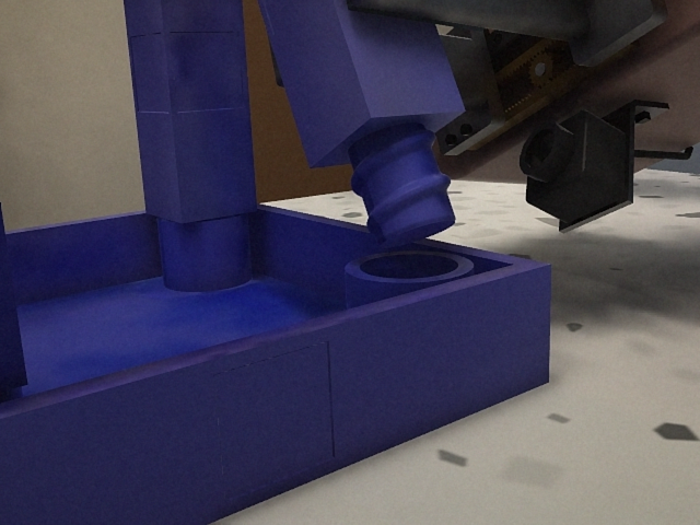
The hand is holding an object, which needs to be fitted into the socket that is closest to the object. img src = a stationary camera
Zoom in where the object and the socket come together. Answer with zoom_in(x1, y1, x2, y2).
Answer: zoom_in(220, 0, 640, 420)
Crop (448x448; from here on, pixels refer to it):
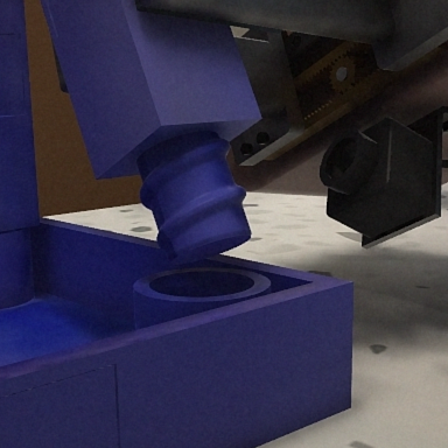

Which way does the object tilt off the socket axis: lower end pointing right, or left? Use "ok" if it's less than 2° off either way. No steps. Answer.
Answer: Right

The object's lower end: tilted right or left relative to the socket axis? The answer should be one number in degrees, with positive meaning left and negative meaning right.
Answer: -17

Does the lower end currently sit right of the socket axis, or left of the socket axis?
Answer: Right

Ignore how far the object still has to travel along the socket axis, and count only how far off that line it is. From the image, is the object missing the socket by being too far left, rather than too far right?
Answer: No

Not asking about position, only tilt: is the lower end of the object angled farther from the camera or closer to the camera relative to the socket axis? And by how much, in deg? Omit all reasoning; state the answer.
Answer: 22° closer

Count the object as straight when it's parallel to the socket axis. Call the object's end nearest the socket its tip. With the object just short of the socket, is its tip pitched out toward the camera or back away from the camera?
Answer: Out toward the camera

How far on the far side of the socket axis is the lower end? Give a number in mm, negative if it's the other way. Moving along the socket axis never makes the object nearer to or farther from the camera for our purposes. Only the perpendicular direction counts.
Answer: -2.2
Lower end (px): [210, 250]
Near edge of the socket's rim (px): [201, 297]
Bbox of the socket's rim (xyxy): [149, 271, 254, 297]
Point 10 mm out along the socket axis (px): [200, 242]
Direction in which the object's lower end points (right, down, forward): [0.30, 0.94, -0.15]
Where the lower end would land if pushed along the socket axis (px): [211, 285]
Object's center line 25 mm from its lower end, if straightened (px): [208, 142]
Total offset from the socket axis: 3.2 mm
